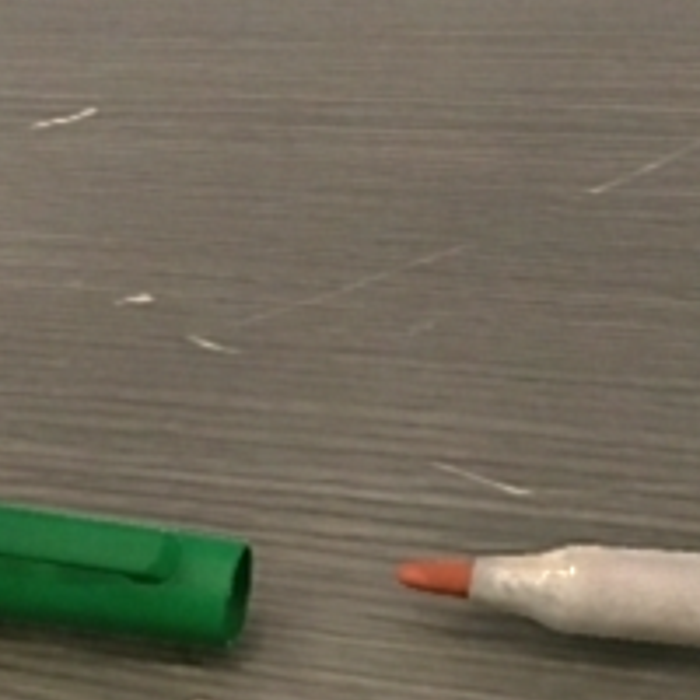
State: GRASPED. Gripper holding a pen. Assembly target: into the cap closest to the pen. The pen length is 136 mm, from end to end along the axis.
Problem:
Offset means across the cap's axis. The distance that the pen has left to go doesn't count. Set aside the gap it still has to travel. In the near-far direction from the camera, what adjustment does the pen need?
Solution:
Move it nearer the camera.
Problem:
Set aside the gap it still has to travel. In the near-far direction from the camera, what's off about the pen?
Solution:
It's too far from the camera.
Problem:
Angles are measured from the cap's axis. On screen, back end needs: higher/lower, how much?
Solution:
Lower, 3°
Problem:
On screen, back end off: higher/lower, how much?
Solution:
Higher, 3°
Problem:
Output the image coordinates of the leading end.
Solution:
(396, 574)
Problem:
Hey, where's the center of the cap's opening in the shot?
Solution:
(239, 596)
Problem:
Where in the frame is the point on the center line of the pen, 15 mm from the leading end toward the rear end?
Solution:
(554, 587)
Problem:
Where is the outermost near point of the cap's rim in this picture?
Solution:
(229, 595)
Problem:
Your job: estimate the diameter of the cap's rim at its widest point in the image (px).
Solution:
94 px
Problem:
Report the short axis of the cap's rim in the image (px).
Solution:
19 px
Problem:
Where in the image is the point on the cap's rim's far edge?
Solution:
(248, 596)
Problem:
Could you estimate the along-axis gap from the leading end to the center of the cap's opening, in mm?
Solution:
14 mm
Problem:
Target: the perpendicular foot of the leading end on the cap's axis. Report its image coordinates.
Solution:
(379, 615)
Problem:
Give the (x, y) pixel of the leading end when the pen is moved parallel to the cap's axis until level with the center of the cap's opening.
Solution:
(259, 556)
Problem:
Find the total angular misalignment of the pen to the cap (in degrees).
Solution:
4°
